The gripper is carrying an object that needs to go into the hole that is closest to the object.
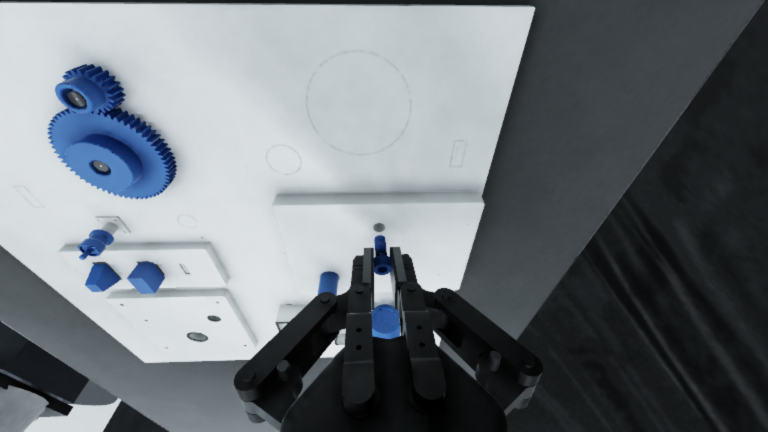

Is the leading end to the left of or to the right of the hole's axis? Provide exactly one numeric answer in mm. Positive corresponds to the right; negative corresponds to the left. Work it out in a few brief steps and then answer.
Leading end at [379, 238], hole at [379, 227]
Gap along the axis ≈ 7.5 mm
Pushed straight in, it lands at [379, 231]
Its miss has a component of 0.1 px to the right
Scale that way ≈ 1.33 px/mm
Offset = 0.1 / 1.33 = 0.1 mm
=> 0.1

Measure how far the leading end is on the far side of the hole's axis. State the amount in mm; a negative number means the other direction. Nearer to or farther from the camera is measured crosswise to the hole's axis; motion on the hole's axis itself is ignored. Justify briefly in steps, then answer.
Leading end at [379, 238], hole at [379, 227]
Gap along the axis ≈ 7.5 mm
Pushed straight in, it lands at [379, 231]
Its miss has a component of 3.6 px further from the camera
Scale that way ≈ 0.96 px/mm
Offset = 3.6 / 0.96 = 3.8 mm
=> 3.8

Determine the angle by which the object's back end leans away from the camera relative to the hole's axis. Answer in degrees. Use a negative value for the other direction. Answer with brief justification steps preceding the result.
If it were straight, the object would be seen about 45° from end-on
It's seen about 49° from end-on
Its back end leans 49 - 45 = 4° further from the camera, so its leading end points nearer to the camera
=> 4

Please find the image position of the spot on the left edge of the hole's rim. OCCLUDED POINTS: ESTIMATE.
[373, 227]

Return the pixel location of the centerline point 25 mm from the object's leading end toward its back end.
[382, 266]

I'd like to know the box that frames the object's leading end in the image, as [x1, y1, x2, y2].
[374, 234, 385, 242]

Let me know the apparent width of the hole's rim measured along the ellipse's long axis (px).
12 px

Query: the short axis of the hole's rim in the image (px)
9 px

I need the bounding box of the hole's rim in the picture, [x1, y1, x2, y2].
[373, 223, 385, 231]

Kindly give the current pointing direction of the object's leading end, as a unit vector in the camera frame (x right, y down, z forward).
[-0.08, -0.69, 0.72]

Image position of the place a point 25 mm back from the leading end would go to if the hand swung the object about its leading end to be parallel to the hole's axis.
[380, 264]
